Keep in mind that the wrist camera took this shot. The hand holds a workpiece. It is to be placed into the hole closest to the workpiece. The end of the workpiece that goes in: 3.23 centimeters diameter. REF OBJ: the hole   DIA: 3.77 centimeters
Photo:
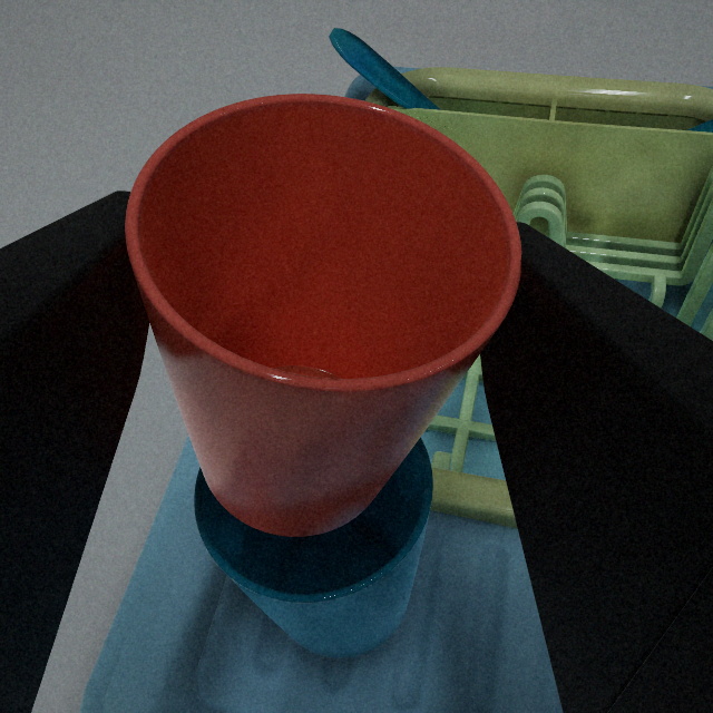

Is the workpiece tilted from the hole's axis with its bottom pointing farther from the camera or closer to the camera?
farther

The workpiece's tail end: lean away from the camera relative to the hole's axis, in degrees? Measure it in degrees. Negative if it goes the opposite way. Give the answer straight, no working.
-7

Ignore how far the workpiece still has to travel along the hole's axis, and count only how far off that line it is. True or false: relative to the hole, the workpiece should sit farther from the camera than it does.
False

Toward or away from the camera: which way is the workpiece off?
Away from the camera

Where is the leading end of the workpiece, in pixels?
(295, 447)

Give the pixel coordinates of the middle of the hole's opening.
(312, 481)

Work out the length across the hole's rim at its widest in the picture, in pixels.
227

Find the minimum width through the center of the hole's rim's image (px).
200

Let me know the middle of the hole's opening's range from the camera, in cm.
12.5 cm

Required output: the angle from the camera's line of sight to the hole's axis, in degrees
28

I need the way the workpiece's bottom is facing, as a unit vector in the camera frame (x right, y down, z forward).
[-0.14, 0.55, 0.82]

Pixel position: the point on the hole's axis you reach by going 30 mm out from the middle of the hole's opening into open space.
(283, 380)

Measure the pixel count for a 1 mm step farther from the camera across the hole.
5.2

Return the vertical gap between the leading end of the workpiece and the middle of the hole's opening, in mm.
7.5

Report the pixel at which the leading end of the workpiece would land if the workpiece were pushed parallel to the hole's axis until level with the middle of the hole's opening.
(302, 469)

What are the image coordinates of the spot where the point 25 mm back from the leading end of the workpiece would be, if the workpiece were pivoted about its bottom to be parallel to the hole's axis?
(267, 356)
